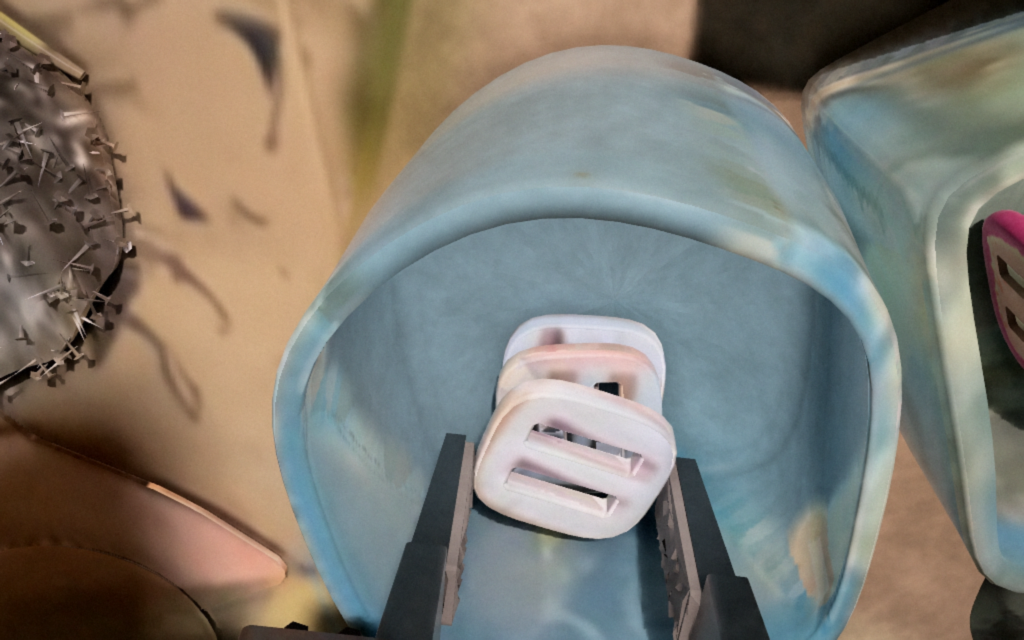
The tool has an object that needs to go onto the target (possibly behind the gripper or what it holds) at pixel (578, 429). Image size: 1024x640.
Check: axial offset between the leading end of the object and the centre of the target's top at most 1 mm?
no

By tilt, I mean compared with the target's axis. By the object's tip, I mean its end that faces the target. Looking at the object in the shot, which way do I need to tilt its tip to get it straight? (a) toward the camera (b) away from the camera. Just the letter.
b

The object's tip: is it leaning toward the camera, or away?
toward

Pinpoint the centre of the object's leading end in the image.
(572, 453)

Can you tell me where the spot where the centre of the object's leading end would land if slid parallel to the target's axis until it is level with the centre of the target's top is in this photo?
(572, 418)

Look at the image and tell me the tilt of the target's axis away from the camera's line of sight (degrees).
36°

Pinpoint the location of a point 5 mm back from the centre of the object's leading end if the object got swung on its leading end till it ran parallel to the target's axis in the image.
(572, 467)

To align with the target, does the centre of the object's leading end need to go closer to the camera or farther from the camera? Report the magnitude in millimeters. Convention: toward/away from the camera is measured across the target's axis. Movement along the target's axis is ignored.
farther, 3 mm

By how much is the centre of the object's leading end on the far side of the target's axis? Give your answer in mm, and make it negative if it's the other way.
-3

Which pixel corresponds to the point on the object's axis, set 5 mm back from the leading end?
(572, 469)

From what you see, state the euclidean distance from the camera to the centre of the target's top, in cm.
20.4 cm
